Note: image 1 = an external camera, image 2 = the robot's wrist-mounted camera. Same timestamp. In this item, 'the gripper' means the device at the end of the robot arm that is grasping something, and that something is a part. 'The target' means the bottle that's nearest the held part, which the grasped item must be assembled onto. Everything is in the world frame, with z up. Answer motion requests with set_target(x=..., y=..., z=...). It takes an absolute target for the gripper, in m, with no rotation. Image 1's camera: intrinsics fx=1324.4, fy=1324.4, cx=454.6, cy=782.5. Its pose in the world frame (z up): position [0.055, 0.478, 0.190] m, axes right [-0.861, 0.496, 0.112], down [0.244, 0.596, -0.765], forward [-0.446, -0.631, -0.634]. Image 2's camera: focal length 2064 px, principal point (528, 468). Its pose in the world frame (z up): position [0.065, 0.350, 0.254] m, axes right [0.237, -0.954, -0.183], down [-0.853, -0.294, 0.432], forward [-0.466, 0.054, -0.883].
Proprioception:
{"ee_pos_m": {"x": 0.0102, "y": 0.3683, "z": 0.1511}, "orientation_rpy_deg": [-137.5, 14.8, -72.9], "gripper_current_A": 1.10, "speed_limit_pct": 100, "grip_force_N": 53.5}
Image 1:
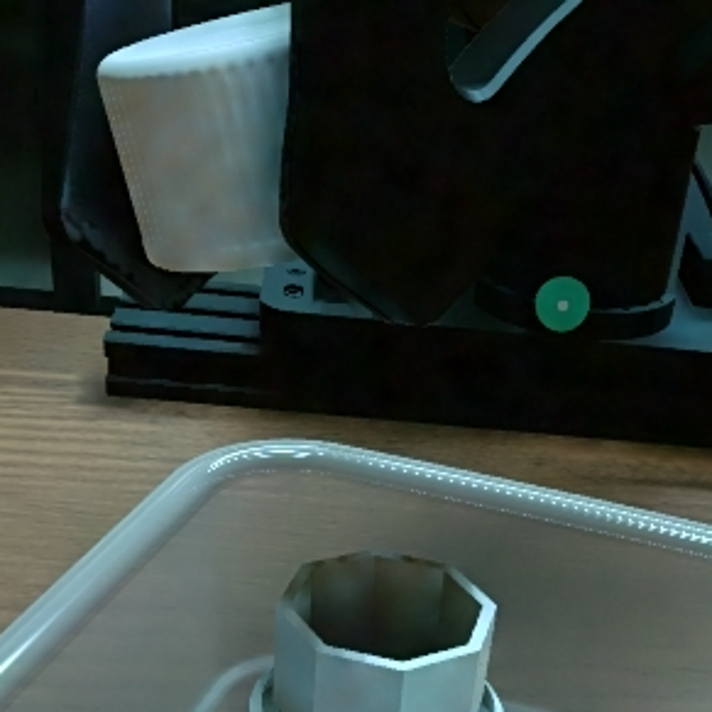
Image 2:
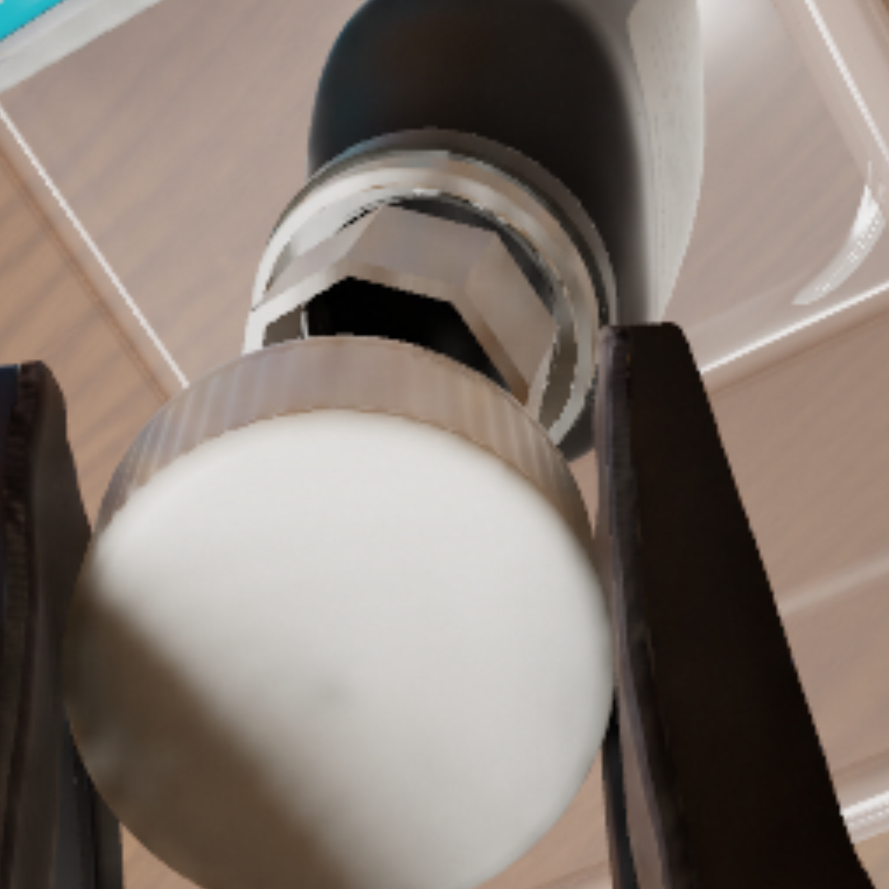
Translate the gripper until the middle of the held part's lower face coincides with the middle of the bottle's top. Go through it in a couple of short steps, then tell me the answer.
Now at {"x": 0.0102, "y": 0.3683, "z": 0.1511}
Move by {"x": -0.0086, "y": 0.0063, "z": -0.0393}
x: 0.0102 - 0.0086 = 0.0016
y: 0.3683 + 0.0063 = 0.3746
z: 0.1511 - 0.0393 = 0.1118
=> set_target(x=0.0016, y=0.3746, z=0.1118)
